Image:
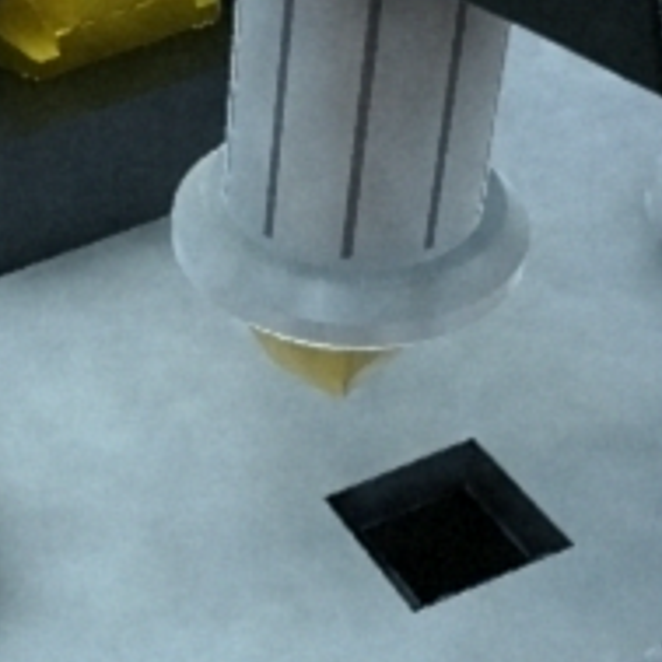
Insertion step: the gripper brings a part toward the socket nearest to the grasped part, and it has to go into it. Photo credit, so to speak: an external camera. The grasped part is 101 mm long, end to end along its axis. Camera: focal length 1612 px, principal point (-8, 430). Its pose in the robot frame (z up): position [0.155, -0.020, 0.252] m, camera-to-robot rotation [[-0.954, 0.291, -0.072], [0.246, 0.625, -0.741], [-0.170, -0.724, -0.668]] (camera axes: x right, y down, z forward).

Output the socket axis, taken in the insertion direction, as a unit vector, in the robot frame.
[0.00, 0.00, -1.00]
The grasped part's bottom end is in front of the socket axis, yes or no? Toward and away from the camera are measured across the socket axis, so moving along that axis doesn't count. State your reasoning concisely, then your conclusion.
Bottom at (331, 362), socket at (445, 520)
Gap along the axis ≈ 14.8 mm
Pushed straight in, it lands at (336, 487)
Its miss has a component of 32.7 px away from the viewer
Scale that way ≈ 8.2 px/mm
Offset = 32.7 / 8.2 = 4.0 mm
=> no
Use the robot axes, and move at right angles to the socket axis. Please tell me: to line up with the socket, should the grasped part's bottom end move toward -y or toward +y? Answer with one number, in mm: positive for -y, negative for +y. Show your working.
Move to the right ≈ 9.2 mm, along [-0.91, 0.41, 0.00]
Move away from the viewer ≈ -4.0 mm, along [-0.41, -0.91, 0.00]
y: 9.2 × 0.41 + -4.0 × -0.91 = 7.4 mm
=> -7.4
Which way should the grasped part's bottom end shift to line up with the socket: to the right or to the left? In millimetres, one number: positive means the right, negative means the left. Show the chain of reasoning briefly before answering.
Bottom at (331, 362), socket at (445, 520)
Gap along the axis ≈ 14.8 mm
Pushed straight in, it lands at (336, 487)
Its miss has a component of 108.0 px to the left
Scale that way ≈ 11.71 px/mm
Offset = 108.0 / 11.71 = 9.2 mm
=> 9.2
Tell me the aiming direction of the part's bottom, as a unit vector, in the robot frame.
[0.11, -0.03, -0.99]
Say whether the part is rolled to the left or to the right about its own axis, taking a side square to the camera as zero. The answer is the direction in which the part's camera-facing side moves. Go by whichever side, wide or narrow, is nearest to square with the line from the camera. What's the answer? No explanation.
left
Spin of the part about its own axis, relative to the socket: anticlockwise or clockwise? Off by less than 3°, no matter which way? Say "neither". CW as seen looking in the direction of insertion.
anticlockwise
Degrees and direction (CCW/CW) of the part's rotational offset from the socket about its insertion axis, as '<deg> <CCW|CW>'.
23 CCW
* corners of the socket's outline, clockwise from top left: (329, 498), (471, 441), (567, 543), (415, 606)
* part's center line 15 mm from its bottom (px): (348, 214)
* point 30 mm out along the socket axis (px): (452, 241)
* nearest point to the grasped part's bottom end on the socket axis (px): (448, 393)
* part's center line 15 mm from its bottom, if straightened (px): (326, 216)
